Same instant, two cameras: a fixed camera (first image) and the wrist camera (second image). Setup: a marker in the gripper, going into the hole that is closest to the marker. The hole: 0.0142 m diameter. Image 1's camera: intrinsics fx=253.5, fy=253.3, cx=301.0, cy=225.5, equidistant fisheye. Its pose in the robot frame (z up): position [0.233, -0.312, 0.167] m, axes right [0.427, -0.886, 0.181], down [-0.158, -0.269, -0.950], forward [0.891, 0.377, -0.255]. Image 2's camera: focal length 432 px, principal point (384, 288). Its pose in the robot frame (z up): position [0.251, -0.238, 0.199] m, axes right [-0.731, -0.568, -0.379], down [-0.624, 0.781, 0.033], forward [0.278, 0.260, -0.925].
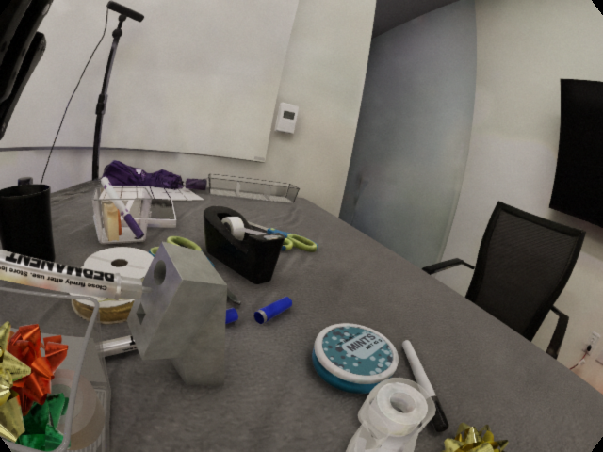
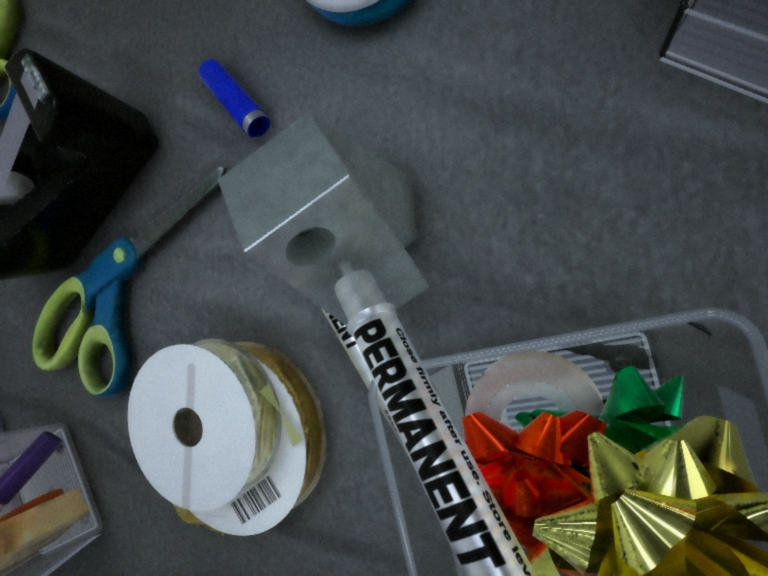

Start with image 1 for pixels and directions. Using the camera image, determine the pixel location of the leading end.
(152, 290)
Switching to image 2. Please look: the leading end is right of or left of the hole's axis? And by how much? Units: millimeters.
6.0 mm right
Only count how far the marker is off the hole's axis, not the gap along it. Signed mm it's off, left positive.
-6.0 mm
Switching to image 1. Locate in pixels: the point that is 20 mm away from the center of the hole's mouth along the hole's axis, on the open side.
(127, 266)
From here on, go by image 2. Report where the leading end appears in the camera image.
(342, 261)
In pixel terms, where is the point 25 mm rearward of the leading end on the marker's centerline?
(377, 331)
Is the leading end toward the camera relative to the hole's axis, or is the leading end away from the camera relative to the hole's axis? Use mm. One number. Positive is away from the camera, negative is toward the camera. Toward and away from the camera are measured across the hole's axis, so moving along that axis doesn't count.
9.1
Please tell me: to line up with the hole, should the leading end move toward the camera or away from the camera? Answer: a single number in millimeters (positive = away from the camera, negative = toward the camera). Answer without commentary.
-9.1
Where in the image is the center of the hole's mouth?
(311, 247)
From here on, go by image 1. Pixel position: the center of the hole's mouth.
(159, 272)
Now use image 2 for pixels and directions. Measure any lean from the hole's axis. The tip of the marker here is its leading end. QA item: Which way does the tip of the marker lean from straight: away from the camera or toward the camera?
The tip leans 4° toward the camera.
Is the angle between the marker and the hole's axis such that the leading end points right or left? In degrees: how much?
1° right
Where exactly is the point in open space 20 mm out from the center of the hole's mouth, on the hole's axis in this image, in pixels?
(338, 301)
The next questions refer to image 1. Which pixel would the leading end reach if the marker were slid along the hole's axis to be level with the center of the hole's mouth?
(155, 290)
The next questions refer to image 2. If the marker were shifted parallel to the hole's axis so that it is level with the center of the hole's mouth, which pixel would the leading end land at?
(339, 256)
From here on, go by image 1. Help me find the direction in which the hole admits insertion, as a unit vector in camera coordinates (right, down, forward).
[0.48, 0.26, 0.84]
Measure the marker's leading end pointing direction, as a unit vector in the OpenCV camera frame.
[0.54, 0.23, 0.81]
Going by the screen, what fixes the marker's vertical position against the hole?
Bring it higher
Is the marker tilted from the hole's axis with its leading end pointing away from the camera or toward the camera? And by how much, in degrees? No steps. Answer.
4° toward
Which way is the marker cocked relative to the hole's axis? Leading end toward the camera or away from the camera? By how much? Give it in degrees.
4° toward
